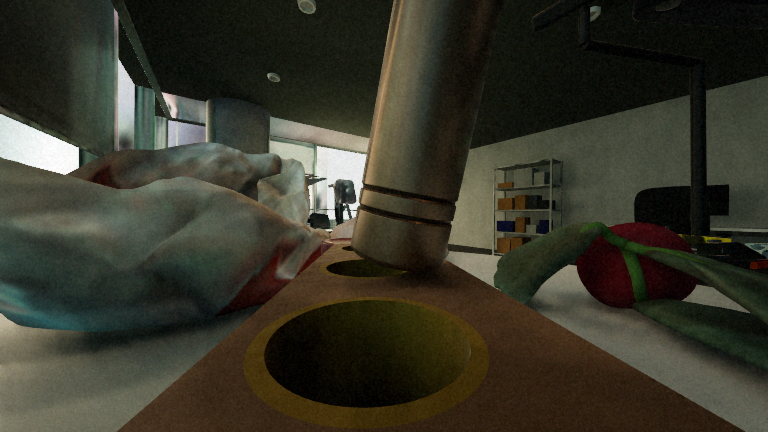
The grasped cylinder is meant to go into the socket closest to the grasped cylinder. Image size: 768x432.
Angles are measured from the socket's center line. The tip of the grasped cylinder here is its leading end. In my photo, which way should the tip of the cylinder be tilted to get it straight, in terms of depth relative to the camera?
Toward the camera

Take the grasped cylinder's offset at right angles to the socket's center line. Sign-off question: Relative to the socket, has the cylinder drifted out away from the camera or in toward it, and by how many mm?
In toward the camera, 10.2 mm

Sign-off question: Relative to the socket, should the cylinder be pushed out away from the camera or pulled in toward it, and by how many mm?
Out away from the camera, 10.2 mm

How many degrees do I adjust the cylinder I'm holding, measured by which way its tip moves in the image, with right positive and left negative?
10°

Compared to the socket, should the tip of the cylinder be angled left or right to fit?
Right.

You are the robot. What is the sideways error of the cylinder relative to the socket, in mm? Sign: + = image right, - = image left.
+8.0 mm

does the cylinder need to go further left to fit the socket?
yes
